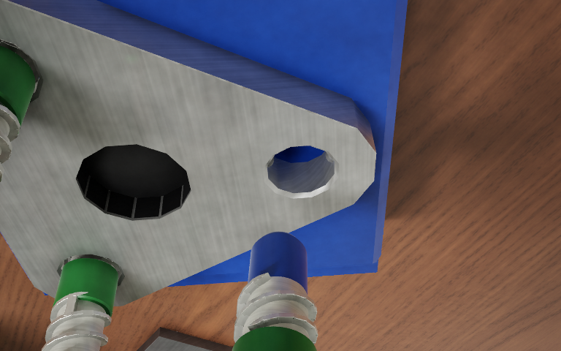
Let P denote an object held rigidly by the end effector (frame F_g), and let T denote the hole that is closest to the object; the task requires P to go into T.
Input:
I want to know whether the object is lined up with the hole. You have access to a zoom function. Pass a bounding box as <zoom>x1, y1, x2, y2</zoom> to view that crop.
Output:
<zoom>130, 41, 440, 351</zoom>
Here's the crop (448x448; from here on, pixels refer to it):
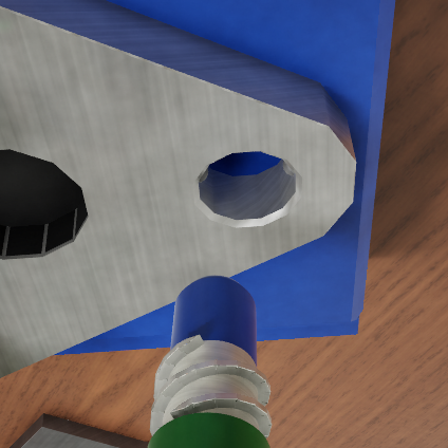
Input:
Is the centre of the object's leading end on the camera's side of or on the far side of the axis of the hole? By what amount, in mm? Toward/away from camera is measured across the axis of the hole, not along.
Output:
far side, 3.0 mm
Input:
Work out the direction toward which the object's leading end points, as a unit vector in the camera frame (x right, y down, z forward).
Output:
[0.02, -0.54, 0.84]
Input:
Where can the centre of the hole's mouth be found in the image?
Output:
(247, 190)
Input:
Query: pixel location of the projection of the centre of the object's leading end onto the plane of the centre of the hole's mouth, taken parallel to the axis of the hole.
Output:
(210, 203)
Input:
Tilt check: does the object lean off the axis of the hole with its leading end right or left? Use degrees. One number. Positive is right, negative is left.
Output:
3
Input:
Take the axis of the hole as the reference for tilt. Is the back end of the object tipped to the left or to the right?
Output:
left
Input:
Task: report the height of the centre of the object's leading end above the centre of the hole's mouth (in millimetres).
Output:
26.2 mm
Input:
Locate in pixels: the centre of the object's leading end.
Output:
(215, 300)
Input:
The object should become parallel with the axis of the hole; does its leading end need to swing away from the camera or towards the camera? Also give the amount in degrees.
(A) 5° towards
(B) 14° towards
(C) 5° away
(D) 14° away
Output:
B
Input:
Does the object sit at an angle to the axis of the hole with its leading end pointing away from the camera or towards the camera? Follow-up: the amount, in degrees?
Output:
away, 14°
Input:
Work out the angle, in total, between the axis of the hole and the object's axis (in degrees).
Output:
14°
